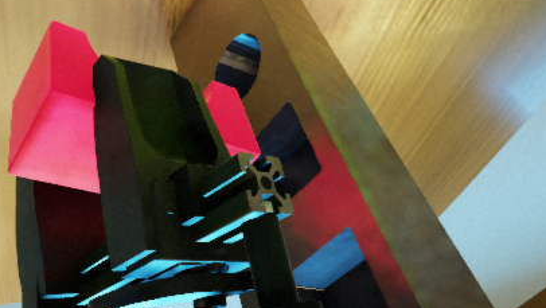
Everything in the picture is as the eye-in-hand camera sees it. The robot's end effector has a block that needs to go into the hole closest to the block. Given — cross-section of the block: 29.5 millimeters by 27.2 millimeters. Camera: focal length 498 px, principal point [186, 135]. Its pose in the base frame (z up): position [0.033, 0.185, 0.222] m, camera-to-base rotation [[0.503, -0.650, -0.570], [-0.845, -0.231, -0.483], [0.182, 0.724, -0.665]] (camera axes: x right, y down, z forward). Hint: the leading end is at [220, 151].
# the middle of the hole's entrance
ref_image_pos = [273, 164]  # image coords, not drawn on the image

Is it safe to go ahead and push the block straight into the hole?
Yes. It's lined up and straight, so guide it straight in.
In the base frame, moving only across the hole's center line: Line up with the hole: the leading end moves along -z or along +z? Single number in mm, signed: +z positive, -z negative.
-0.3
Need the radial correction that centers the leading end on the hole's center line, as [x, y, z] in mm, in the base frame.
[0.2, 0.0, -0.3]
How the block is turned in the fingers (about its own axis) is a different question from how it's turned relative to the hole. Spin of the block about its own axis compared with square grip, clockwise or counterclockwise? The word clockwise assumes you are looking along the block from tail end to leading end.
Counterclockwise
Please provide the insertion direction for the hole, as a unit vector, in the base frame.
[0.00, -1.00, 0.00]
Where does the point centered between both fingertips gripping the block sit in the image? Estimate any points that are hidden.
[108, 103]
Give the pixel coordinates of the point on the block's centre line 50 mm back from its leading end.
[63, 105]
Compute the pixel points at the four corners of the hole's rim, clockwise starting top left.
[289, 99], [322, 169], [257, 230], [234, 161]
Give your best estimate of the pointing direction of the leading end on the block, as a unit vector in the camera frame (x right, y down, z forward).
[0.83, 0.25, 0.50]
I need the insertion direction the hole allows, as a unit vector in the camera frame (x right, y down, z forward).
[0.84, 0.23, 0.48]
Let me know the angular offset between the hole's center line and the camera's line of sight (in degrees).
51 degrees
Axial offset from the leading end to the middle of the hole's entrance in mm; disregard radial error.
21.0 mm
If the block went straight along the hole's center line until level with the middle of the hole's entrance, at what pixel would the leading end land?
[273, 165]
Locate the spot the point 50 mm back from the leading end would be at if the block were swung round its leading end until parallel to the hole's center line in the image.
[61, 109]
